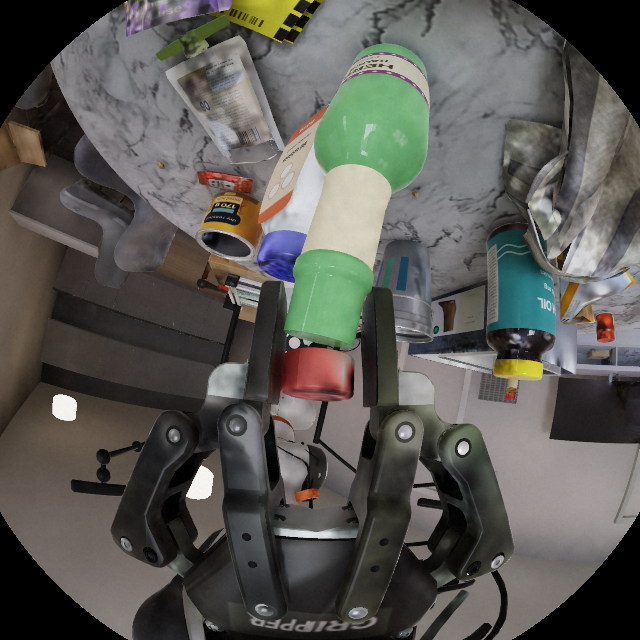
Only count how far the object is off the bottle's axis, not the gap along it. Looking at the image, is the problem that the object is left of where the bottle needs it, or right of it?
It's right of it.

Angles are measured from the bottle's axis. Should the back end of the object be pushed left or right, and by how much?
Left, 7°

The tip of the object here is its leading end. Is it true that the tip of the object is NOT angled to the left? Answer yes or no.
no

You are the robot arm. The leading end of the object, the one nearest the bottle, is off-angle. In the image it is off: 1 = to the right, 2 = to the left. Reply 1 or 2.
2

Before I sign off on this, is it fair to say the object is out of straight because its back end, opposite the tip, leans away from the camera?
No

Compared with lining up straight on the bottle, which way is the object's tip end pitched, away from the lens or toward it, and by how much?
Away from the lens, 15°

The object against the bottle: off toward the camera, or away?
away

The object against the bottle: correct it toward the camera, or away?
toward the camera

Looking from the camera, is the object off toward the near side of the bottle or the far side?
Far side
